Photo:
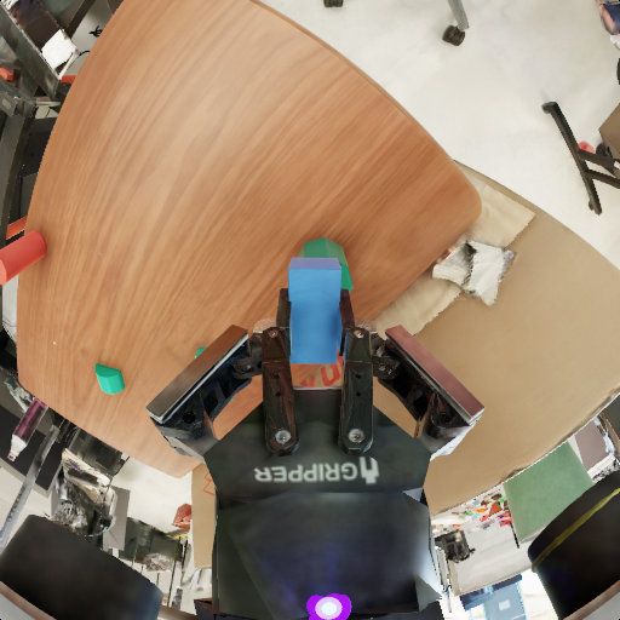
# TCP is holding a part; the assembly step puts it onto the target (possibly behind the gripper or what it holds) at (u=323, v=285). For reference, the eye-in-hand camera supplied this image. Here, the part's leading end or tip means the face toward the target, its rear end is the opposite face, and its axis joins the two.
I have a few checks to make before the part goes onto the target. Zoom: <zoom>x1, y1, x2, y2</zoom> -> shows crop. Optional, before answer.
<zoom>250, 240, 390, 380</zoom>
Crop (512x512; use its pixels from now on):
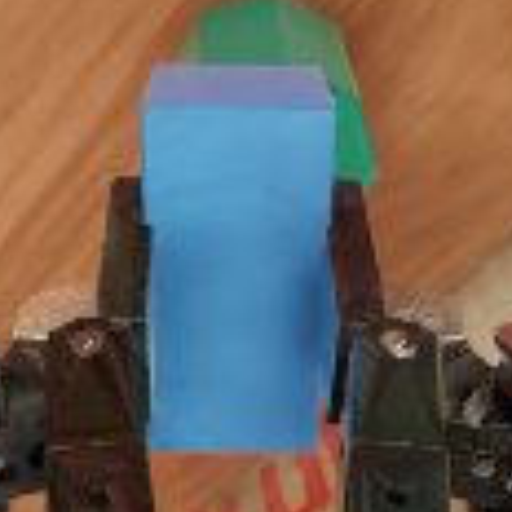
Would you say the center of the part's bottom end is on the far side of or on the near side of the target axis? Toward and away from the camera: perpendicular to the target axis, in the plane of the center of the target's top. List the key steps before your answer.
Leading end at (233,225), target at (271,165)
Gap along the axis ≈ 6.5 mm
Pushed straight on, it lands at (232,208)
Its miss has a component of 40.2 px to the far side
Scale that way ≈ 4.78 px/mm
Offset = 40.2 / 4.78 = 8.4 mm
Final answer: far side
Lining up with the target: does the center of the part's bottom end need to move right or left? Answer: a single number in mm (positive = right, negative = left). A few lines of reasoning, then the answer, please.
Leading end at (233,225), target at (271,165)
Gap along the axis ≈ 6.5 mm
Pushed straight on, it lands at (232,208)
Its miss has a component of 41.9 px left
Scale that way ≈ 5.45 px/mm
Offset = 41.9 / 5.45 = 7.7 mm
Final answer: 7.7
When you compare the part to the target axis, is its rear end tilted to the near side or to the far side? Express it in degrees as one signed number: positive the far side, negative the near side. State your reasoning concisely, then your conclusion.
Leading end at (233,225)
20 mm back along its center line: (235,268)
If it were straight, that would be at (235,287)
The difference has a component of 18.4 px to the near side
At about 5.09 px/mm, that's 18.4 / 5.09 = 3.6 mm
Its rear end leans asin(3.6 / 20) = 10° that way, so its leading end points to the far side
Final answer: -10
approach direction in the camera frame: [-0.01, -0.53, 0.85]
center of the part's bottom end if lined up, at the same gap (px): (273,181)
